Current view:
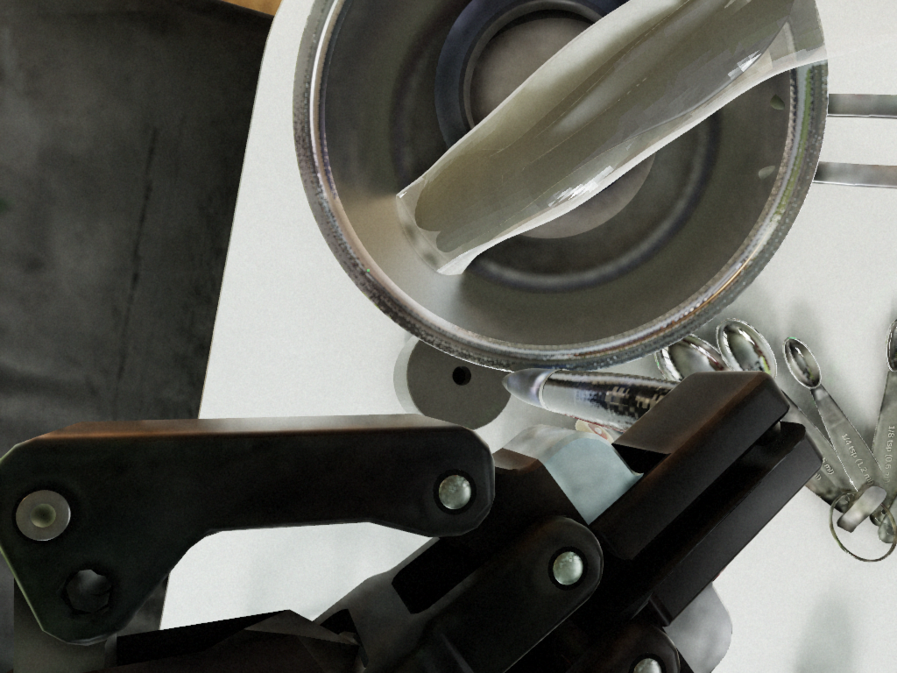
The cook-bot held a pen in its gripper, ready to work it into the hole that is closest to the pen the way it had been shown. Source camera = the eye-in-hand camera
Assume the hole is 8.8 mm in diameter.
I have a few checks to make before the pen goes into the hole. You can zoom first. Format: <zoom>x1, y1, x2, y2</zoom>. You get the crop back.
<zoom>400, 330, 550, 480</zoom>
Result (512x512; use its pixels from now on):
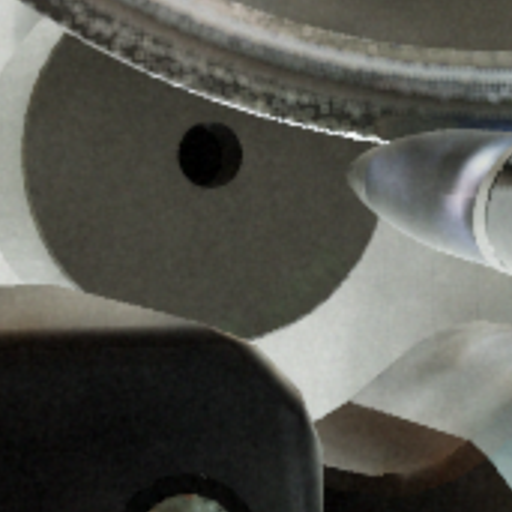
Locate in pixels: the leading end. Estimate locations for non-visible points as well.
(361, 173)
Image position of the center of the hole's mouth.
(210, 154)
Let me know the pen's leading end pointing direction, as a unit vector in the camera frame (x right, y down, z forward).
[-0.21, 0.01, 0.98]
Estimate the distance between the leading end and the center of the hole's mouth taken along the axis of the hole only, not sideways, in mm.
75.3 mm
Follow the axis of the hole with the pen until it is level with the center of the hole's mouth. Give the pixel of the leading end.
(176, 187)
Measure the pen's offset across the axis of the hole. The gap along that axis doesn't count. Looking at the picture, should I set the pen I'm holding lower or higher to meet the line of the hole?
higher
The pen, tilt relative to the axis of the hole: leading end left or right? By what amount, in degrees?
right, 1.7°
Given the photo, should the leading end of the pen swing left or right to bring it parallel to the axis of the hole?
left
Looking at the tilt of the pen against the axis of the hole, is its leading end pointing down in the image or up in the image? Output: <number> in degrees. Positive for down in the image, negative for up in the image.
-4.4
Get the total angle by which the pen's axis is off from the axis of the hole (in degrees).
4.8°
